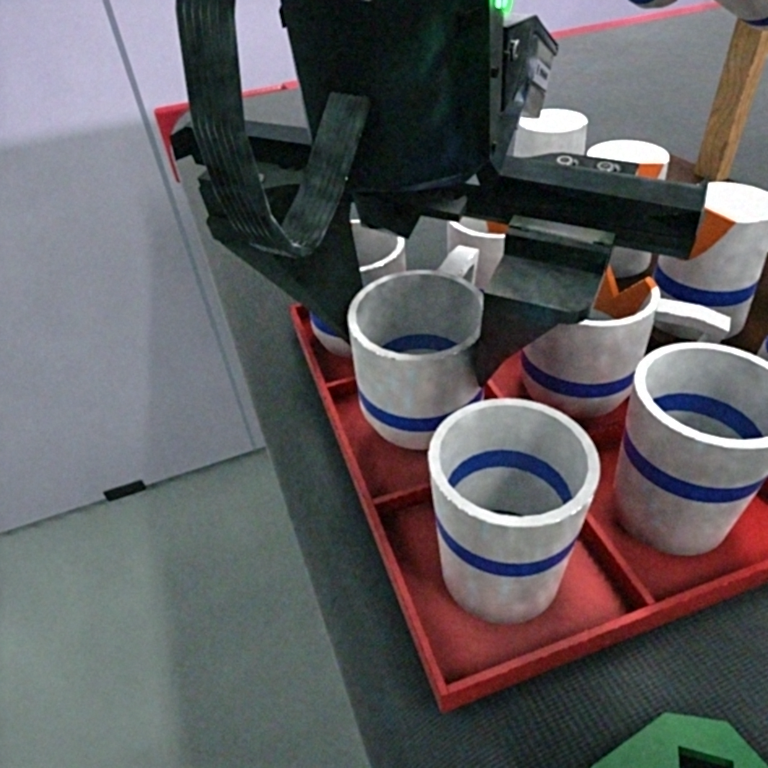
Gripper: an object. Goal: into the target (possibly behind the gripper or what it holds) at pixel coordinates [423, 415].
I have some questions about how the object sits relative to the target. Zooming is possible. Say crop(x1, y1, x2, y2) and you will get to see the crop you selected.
crop(240, 220, 590, 570)
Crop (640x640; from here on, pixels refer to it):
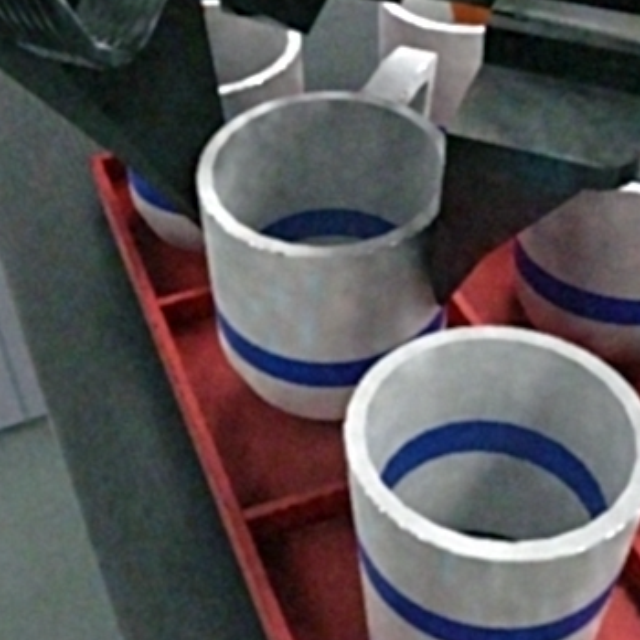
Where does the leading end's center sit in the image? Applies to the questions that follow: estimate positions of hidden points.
(332, 344)
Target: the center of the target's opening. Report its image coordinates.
(334, 356)
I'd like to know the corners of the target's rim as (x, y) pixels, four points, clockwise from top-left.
(158, 305), (408, 236), (539, 416), (240, 511)
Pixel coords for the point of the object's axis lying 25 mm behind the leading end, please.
(329, 275)
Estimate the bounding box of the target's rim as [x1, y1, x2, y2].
[158, 236, 539, 511]
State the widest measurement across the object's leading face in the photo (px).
193
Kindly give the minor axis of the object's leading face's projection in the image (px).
145
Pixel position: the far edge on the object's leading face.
(329, 276)
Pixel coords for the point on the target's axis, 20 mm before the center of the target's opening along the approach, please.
(332, 299)
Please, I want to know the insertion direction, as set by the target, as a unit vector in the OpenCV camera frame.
[0.07, 0.74, 0.67]
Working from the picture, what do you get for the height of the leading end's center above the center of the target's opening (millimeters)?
5
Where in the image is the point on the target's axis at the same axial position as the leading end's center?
(334, 341)
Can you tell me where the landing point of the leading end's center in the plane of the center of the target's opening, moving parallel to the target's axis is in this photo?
(332, 359)
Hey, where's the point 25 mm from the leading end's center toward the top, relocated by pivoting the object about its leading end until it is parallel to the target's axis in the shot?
(328, 269)
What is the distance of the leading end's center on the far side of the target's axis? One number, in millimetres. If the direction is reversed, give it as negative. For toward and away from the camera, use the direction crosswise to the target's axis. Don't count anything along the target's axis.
-1
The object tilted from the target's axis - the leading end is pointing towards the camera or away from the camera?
away
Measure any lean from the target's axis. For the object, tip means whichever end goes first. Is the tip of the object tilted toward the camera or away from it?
away
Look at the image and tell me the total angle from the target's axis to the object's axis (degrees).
4
